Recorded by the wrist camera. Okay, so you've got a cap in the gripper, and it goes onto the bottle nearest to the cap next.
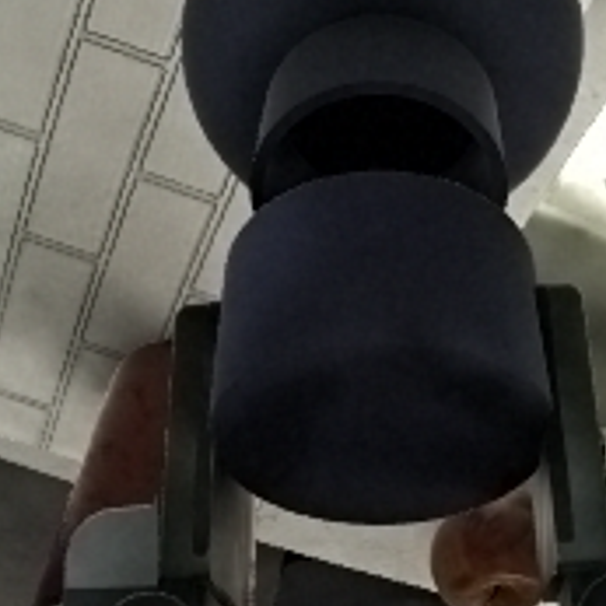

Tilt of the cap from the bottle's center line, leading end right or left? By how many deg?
Left, 2°
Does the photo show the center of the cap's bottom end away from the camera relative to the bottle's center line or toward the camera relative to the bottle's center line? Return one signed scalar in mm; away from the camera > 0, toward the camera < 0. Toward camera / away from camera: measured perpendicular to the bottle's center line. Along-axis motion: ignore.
6.9
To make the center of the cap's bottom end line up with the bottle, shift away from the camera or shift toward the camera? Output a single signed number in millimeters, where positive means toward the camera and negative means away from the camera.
6.9
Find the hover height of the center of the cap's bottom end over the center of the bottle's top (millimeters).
10.1 mm
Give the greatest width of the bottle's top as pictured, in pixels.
258 px
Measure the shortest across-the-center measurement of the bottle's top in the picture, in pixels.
213 px
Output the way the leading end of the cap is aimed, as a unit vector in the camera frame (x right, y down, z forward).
[-0.02, -0.77, 0.64]
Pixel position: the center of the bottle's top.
(378, 195)
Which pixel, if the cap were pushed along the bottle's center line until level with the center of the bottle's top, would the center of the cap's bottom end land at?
(380, 235)
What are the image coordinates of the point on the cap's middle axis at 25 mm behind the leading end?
(382, 434)
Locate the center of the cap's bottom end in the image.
(379, 279)
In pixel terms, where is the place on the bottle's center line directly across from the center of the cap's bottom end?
(377, 238)
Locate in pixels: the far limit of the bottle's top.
(376, 295)
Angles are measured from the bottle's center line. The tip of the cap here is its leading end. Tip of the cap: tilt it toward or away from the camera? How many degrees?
Away, 11°
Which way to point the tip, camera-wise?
Away from the camera.
